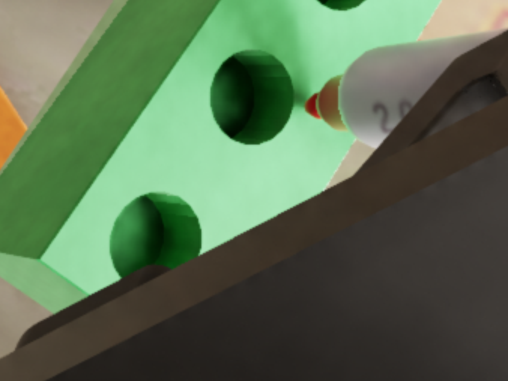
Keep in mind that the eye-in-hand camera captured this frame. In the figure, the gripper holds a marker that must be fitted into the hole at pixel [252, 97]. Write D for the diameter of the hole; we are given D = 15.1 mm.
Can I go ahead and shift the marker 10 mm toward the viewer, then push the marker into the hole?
No. Tilt the marker's back end 4° toward the bottom of the picture and 4° toward the viewer, pivoting on its leading end. Then make that move, and push it straight in.
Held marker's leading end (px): (309, 106)
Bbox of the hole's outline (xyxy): [210, 49, 293, 144]
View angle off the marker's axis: 36°
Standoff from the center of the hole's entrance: 1 mm
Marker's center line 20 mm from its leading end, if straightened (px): (379, 107)
